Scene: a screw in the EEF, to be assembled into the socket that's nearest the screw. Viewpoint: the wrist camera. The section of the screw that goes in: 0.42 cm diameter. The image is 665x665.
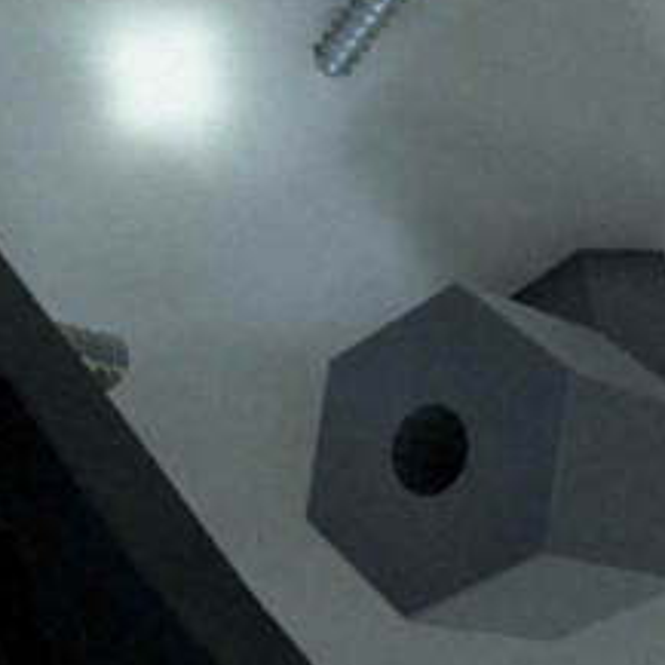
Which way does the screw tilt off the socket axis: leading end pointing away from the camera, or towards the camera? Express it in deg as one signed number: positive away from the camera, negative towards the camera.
0
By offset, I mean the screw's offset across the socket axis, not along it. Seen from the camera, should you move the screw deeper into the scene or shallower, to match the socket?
Shallower
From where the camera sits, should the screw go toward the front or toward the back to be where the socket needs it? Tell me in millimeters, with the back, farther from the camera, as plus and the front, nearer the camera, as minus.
-7.9 mm
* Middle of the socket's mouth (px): (429, 449)
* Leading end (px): (118, 364)
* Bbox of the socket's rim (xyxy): [391, 403, 468, 495]
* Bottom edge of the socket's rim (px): (417, 495)
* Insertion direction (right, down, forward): [0.71, 0.17, 0.68]
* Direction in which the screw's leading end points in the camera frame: [0.71, 0.15, 0.68]
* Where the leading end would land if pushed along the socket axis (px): (357, 424)
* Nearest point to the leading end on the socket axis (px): (190, 390)
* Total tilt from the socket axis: 1 deg
